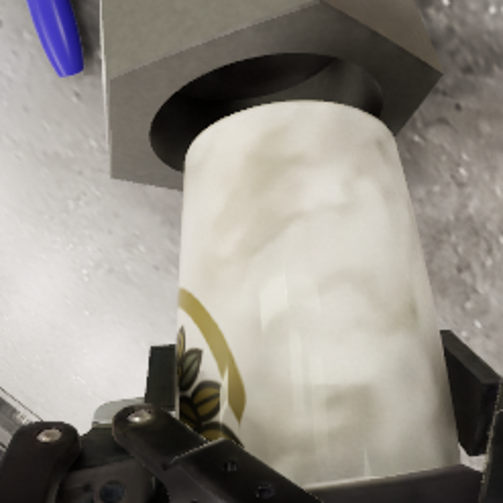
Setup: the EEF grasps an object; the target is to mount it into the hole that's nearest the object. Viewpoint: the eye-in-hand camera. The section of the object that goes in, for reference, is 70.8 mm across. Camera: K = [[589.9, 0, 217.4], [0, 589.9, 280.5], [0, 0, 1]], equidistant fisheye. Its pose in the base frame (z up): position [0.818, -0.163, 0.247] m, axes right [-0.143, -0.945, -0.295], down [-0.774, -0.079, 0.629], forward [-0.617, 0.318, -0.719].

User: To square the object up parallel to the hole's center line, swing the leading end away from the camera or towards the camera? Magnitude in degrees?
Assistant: 0°
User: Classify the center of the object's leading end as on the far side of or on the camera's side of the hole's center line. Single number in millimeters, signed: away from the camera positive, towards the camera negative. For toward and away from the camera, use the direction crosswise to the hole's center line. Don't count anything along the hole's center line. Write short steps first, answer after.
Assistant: Leading end at (289, 152), hole at (268, 126)
Gap along the axis ≈ 10.8 mm
Pushed straight in, it lands at (283, 123)
Its miss has a component of 0.5 px towards the camera
Scale that way ≈ 1.55 px/mm
Offset = 0.5 / 1.55 = 0.3 mm
Final answer: -0.3
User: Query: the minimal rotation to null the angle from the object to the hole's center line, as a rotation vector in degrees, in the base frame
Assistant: [5, 0, 3]
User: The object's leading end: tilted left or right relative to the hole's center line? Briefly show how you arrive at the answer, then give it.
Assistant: Leading end at (289, 152)
50 mm back along its center line: (304, 308)
If it were straight, that would be at (322, 305)
The difference has a component of 17.8 px left
At about 3.48 px/mm, that's 17.8 / 3.48 = 5.1 mm
Its back end leans asin(5.1 / 50) = 6° that way, so its leading end points right
Final answer: Right
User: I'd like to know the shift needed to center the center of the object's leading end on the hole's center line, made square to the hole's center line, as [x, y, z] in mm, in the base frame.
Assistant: [-0.8, 4.8, 1.3]
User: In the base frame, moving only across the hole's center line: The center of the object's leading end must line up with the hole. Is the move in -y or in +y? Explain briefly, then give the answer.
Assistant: Move right ≈ -5.0 mm, along [0.11, -0.95, -0.30]
Move away from the camera ≈ 0.3 mm, along [-0.81, 0.10, -0.58]
y: -5.0 × -0.95 + 0.3 × 0.1 = 4.8 mm
Final answer: +y
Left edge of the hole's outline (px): (154, 153)
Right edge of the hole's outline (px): (383, 103)
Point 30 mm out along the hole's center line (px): (286, 211)
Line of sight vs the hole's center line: 60°
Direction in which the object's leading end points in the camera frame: [-0.05, -0.96, 0.26]
